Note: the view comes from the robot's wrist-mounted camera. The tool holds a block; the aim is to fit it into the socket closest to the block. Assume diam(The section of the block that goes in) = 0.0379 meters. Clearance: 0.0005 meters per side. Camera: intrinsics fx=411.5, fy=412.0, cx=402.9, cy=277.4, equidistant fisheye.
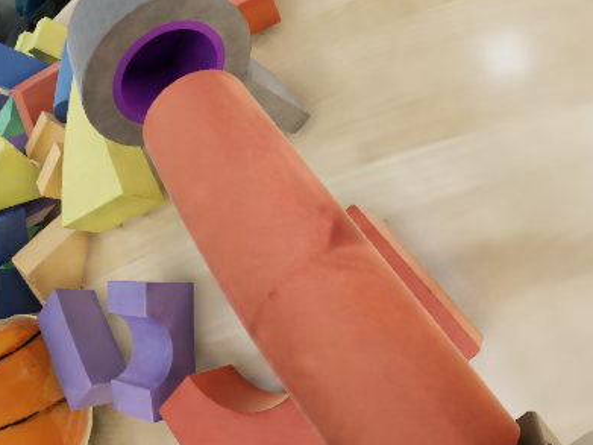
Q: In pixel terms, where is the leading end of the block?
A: (195,118)

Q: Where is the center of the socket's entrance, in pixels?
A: (170,75)

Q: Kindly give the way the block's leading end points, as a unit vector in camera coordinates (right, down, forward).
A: [-0.61, -0.76, 0.21]

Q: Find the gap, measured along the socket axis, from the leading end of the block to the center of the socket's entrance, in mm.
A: 28

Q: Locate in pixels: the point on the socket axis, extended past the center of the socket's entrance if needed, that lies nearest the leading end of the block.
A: (196,118)

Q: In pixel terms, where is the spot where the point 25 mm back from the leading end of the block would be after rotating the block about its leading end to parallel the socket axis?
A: (227,168)

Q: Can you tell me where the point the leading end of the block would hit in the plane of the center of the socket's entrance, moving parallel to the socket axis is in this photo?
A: (169,75)

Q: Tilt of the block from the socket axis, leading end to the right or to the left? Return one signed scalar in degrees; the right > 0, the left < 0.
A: 0

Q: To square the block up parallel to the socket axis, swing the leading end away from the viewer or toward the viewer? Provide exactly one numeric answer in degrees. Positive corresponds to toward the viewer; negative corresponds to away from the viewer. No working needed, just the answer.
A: 3
